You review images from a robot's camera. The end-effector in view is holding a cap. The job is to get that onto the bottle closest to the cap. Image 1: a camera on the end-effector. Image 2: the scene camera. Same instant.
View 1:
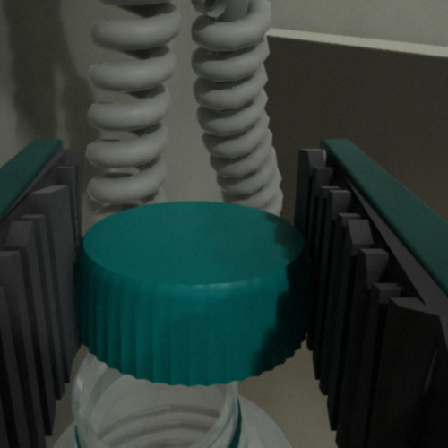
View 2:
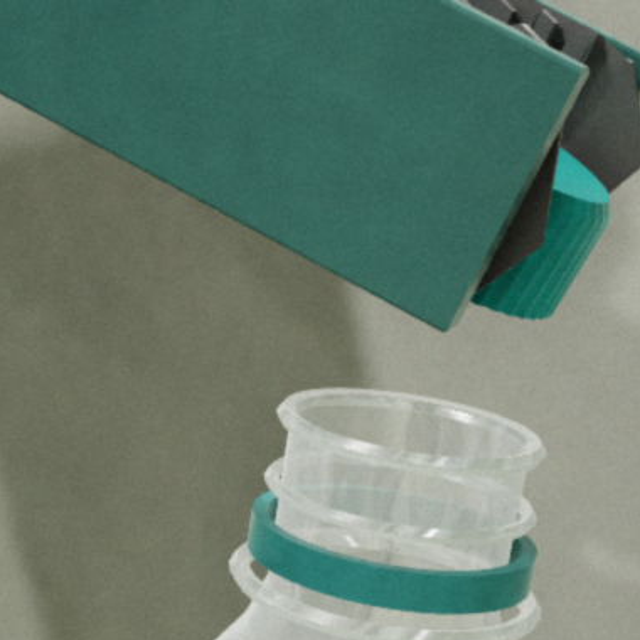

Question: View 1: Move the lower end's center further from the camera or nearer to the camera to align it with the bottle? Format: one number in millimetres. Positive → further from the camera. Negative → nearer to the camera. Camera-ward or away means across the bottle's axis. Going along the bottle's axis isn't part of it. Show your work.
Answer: View 1: lower end at (193, 314), bottle at (154, 382)
View 2: lower end at (411, 226), bottle at (412, 421)
Let g be the gap along the axis, d the offset away from view 1's camera, and s the offset to the right in view 1
s ≈ 6.7 mm
In view 1 it looks 8.1 mm out along the axis: 0.52 g + 0.85 d - 0.06 s = 8.1
In view 2 it looks 18.5 mm out along the axis: 0.98 g - 0.03 d - 0.22 s = 18.5
Solving: g = 20.3 mm, d = -2.4 mm
Final answer: +2.4
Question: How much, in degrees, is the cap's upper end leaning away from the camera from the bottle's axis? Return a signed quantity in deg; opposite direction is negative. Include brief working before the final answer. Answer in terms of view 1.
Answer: If it were straight, the cap would be seen about 38° from end-on
It's seen about 60° from end-on
Its upper end leans 60 - 38 = 22° further from the camera, so its lower end points nearer to the camera
Final answer: +22
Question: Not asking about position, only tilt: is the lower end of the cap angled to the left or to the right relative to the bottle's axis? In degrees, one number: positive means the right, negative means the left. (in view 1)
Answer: -3
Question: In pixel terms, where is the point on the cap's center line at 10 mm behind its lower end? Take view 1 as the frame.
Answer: (193, 248)
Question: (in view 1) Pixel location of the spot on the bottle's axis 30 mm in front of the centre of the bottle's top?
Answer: (139, 258)
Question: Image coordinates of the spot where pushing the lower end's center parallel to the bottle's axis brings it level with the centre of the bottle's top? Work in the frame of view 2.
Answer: (377, 429)
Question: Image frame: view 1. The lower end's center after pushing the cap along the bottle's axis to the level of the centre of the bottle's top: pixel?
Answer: (195, 391)
